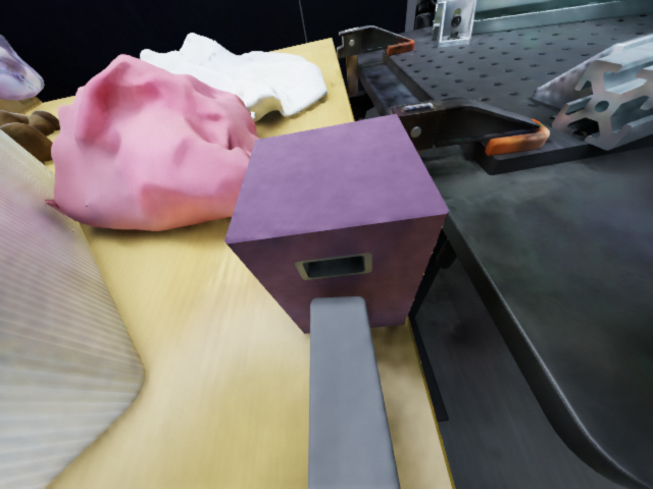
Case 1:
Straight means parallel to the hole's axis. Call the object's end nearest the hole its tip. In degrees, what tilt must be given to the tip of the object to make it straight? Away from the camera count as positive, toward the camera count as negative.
-10°
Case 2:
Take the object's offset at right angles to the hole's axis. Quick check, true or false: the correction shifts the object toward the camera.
True
